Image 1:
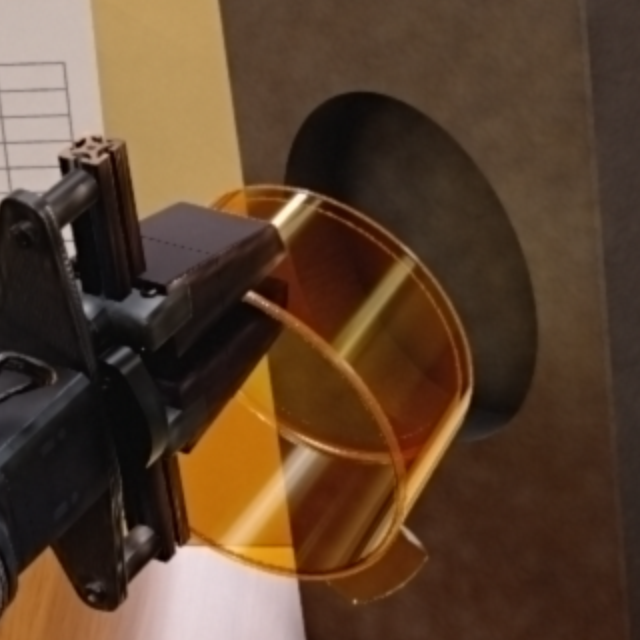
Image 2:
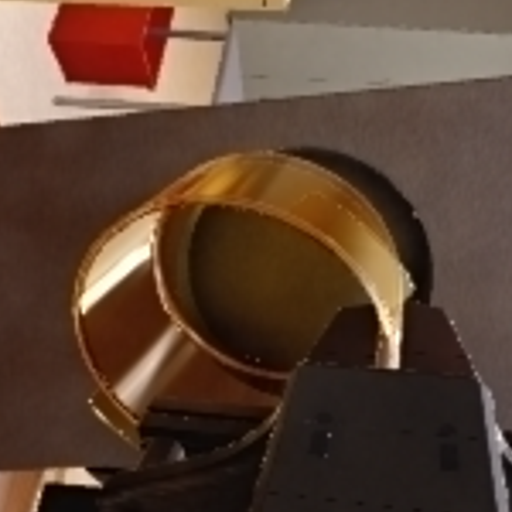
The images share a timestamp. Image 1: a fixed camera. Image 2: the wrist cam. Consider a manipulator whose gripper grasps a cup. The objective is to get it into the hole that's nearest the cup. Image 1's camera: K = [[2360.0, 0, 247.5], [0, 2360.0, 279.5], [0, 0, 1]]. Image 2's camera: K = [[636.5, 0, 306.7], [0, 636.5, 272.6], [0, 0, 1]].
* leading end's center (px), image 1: (322, 324)
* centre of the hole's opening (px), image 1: (403, 269)
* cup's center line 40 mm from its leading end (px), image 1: (233, 431)
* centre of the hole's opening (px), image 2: (303, 278)
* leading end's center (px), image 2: (272, 274)
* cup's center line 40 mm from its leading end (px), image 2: (230, 353)
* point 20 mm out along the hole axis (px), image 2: (299, 291)
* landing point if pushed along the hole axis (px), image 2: (279, 262)
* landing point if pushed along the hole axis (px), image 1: (390, 292)
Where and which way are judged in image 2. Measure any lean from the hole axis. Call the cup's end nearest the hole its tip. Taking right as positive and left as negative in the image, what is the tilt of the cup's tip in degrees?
10°
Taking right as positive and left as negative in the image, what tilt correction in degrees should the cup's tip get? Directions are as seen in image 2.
-10°
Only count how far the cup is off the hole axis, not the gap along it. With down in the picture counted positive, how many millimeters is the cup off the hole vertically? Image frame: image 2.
-5.2 mm
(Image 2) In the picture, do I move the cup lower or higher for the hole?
Move it lower in the picture.
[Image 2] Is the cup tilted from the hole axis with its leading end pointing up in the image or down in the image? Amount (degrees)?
up, 19°
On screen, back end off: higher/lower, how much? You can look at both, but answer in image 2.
Lower, 19°
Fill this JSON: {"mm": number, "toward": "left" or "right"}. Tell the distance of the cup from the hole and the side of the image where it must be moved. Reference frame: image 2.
{"mm": 8.1, "toward": "right"}
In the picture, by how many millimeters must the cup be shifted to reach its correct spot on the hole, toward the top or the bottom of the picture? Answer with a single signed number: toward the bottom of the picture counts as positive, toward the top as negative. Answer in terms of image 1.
-3.5 mm
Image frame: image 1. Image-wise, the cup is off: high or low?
Low
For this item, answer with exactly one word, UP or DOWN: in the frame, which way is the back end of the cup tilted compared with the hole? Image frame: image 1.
DOWN
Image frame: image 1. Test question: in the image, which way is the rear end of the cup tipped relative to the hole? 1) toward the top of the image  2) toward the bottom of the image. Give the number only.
2
